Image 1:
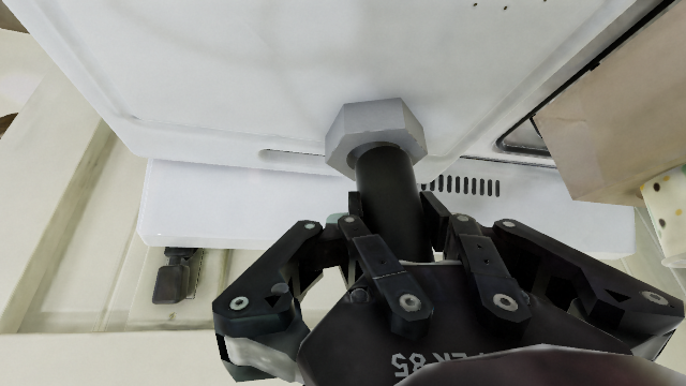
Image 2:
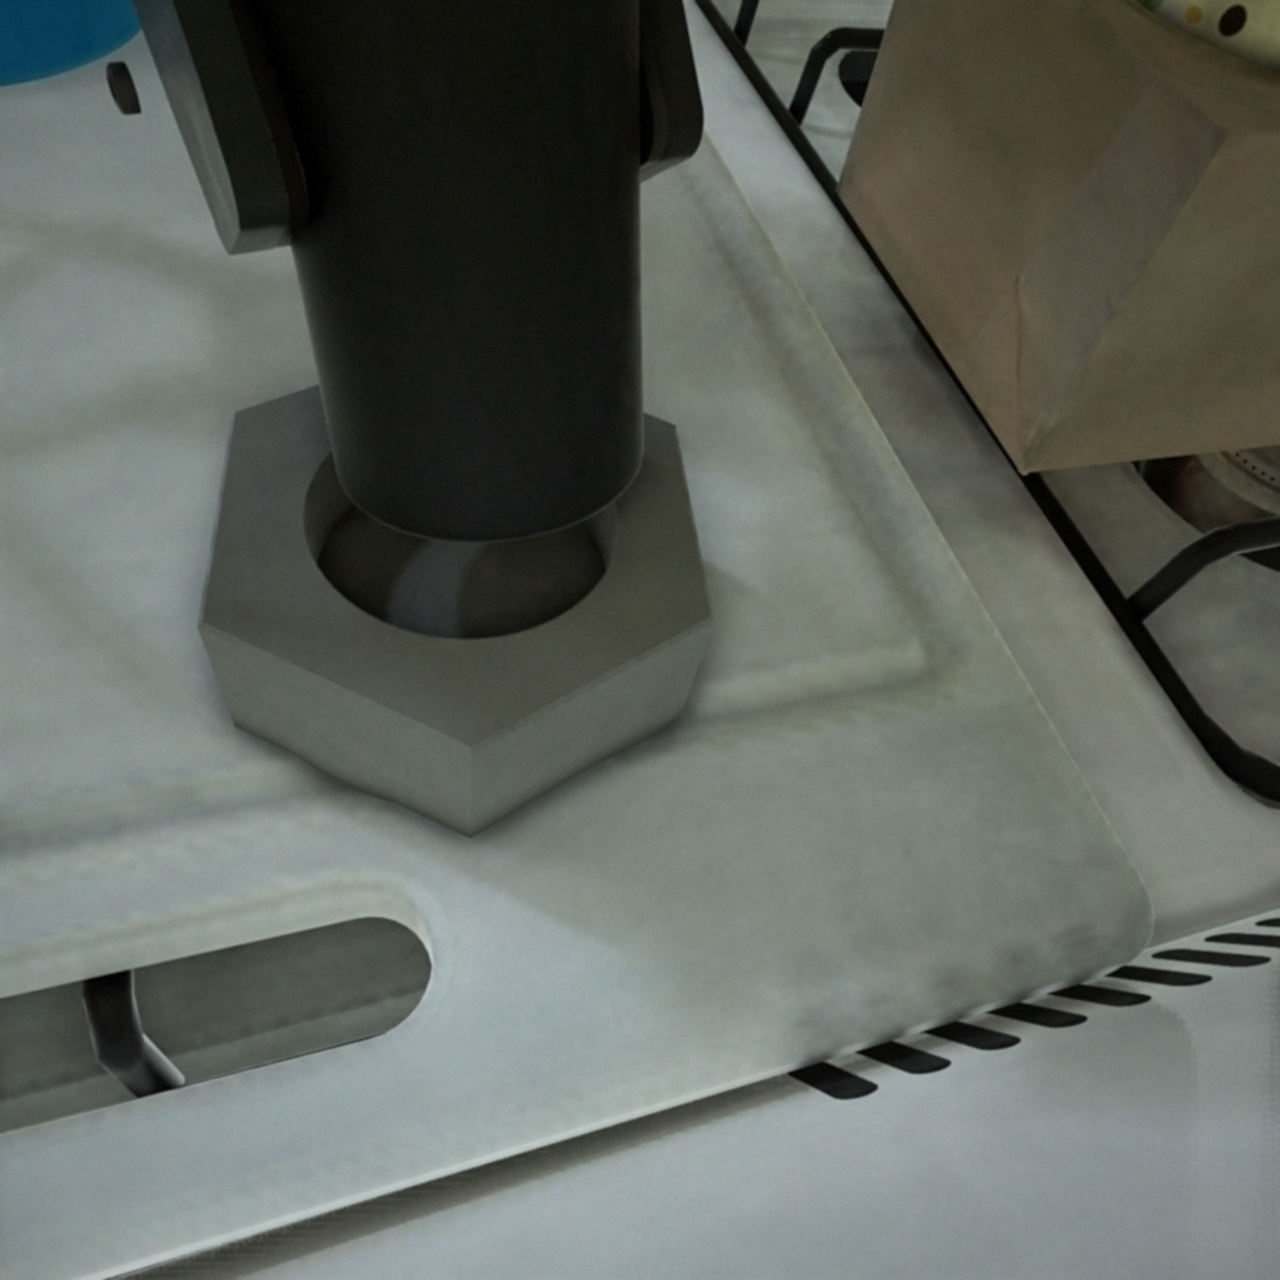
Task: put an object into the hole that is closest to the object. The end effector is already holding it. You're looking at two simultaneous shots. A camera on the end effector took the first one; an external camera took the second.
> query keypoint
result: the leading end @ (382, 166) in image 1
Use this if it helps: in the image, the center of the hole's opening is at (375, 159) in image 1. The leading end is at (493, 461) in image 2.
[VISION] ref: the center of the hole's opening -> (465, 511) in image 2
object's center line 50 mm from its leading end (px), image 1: (391, 223)
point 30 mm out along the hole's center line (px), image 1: (378, 195)
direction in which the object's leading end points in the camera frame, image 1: [-0.01, -0.75, 0.66]
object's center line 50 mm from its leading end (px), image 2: (445, 42)
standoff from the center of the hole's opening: 7 mm
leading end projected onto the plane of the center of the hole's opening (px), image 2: (492, 497)
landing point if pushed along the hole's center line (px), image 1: (381, 158)

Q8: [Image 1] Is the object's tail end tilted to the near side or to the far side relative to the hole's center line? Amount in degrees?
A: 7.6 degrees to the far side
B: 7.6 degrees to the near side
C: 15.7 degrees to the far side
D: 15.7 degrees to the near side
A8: D

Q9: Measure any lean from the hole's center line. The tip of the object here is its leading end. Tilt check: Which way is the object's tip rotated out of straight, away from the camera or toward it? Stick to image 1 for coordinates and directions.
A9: The tip is rotated 15.7° away from the camera.

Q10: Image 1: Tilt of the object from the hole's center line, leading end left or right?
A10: left

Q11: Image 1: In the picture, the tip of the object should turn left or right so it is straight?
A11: right

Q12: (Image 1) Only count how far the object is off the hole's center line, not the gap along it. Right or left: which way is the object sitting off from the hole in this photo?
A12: right

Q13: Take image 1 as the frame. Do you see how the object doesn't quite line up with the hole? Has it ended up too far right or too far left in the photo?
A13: It's ended up too far right.
